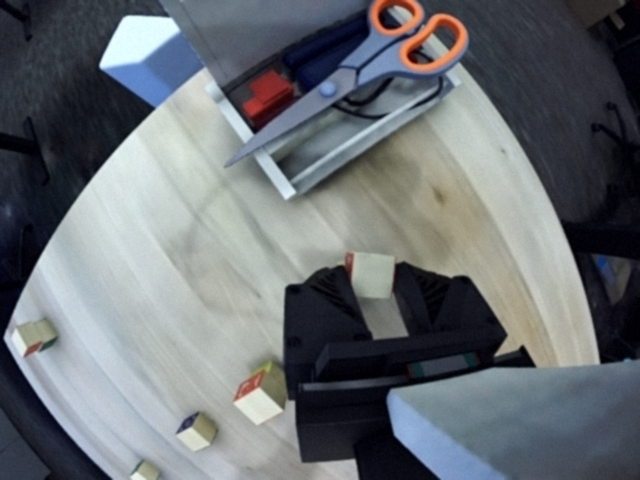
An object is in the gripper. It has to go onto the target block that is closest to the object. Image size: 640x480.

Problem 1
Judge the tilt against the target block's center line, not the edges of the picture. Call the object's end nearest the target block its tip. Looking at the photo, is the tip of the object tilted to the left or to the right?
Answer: To the left.
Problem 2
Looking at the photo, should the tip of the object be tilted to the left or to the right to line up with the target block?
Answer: To the right.
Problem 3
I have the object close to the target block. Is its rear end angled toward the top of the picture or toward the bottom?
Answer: Top
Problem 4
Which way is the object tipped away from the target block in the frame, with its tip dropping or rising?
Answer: dropping
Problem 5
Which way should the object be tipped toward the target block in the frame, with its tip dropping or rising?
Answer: rising
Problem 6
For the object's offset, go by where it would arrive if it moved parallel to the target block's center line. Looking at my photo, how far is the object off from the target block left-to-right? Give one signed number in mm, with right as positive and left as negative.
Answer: +2 mm
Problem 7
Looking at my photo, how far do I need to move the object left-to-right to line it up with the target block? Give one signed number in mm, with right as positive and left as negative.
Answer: -2 mm
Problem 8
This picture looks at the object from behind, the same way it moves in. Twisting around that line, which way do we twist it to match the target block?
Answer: Counterclockwise.
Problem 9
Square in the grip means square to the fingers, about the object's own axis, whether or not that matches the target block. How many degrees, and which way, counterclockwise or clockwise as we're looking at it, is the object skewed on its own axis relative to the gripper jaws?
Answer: 6 degrees clockwise
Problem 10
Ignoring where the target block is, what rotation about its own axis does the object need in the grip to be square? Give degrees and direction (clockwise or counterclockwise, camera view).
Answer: 6° counterclockwise
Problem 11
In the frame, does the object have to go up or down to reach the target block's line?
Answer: It has to go down in the frame.
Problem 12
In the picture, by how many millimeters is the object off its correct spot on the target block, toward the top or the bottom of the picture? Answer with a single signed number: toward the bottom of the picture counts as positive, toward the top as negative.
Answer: -10 mm
